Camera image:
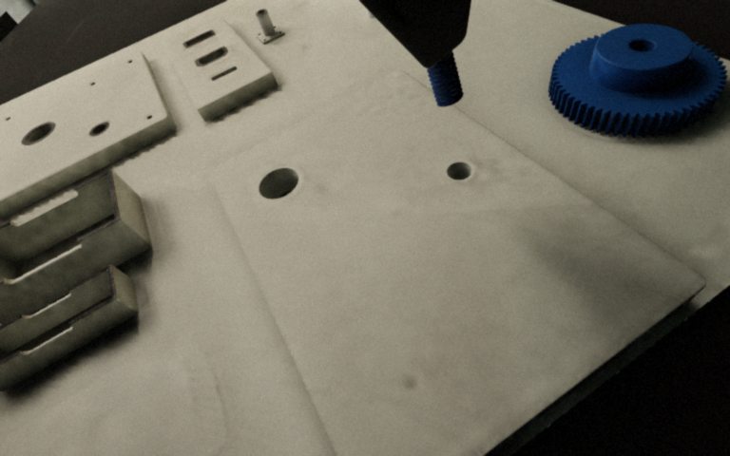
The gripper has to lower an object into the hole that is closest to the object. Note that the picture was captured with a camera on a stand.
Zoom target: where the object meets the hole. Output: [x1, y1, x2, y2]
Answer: [350, 40, 570, 260]
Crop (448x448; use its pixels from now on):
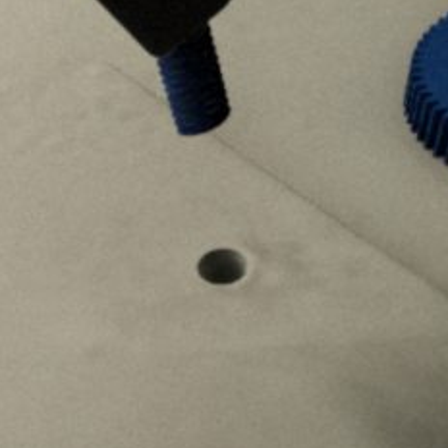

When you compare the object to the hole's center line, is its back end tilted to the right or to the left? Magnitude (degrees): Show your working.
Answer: Bottom at [203, 120]
10 mm back along its center line: [185, 55]
If it were straight, that would be at [201, 57]
The difference has a component of 15.6 px to the left
At about 7.51 px/mm, that's 15.6 / 7.51 = 2.1 mm
Its back end leans asin(2.1 / 10) = 12° that way, so its bottom points to the right
Answer: 12 degrees left

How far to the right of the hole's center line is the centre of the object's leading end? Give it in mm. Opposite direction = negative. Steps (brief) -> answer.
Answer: Bottom at [203, 120], hole at [222, 265]
Gap along the axis ≈ 34.6 mm
Pushed straight in, it lands at [209, 283]
Its miss has a component of 13.8 px to the left
Scale that way ≈ 5.65 px/mm
Offset = 13.8 / 5.65 = 2.4 mm
Answer: -2.4

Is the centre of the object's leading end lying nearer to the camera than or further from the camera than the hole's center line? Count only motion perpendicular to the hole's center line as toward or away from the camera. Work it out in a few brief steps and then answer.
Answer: Bottom at [203, 120], hole at [222, 265]
Gap along the axis ≈ 34.6 mm
Pushed straight in, it lands at [209, 283]
Its miss has a component of 16.8 px nearer to the camera
Scale that way ≈ 4.0 px/mm
Offset = 16.8 / 4.0 = 4.2 mm
Answer: Nearer

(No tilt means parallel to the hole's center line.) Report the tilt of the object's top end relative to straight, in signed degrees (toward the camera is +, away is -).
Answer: -10°

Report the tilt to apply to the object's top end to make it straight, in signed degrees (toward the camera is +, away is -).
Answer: +10°
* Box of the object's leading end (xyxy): [176, 105, 231, 136]
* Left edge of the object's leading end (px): [176, 128]
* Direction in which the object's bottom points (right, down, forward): [0.38, 0.69, 0.61]
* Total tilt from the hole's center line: 15 degrees
